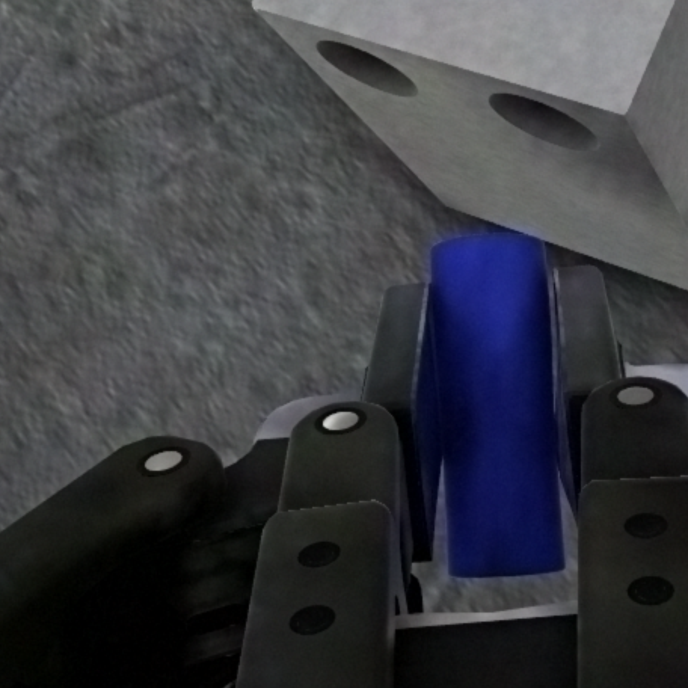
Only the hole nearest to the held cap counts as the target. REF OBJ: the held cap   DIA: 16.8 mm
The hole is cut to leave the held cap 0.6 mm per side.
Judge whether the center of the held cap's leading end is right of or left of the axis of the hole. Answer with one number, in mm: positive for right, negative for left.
0

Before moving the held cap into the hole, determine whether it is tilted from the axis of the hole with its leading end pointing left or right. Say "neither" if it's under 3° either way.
left

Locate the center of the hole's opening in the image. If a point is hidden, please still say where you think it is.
(543, 122)

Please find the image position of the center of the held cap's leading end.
(486, 243)

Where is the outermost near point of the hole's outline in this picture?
(550, 106)

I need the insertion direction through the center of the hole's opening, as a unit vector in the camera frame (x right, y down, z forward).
[0.41, -0.87, 0.26]

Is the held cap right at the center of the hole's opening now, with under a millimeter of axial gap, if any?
no

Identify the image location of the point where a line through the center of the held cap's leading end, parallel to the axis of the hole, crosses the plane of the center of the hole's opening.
(541, 121)

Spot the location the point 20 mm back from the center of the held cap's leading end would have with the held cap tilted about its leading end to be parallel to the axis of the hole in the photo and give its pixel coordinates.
(429, 371)

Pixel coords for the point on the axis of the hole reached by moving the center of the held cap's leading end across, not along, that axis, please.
(489, 244)
